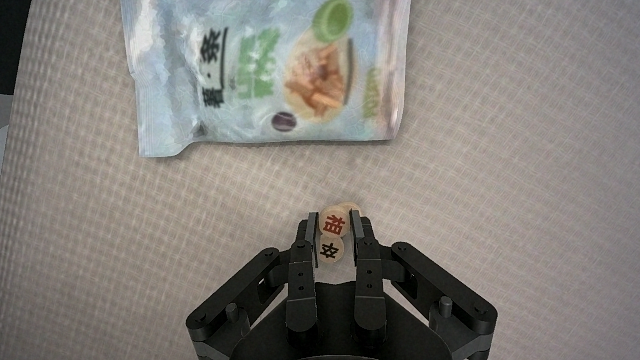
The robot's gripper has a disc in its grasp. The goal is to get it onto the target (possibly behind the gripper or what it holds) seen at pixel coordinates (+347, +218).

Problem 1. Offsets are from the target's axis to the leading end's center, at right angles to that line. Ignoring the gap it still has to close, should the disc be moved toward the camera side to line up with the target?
No
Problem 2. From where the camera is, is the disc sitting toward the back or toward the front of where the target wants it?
front
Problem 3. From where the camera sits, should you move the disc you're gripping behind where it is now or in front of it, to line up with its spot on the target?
Behind
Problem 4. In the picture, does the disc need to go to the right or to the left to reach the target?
It needs to go to the right.
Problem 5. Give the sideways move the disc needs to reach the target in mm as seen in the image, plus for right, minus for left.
+10.4 mm
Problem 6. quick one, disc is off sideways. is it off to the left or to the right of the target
to the left
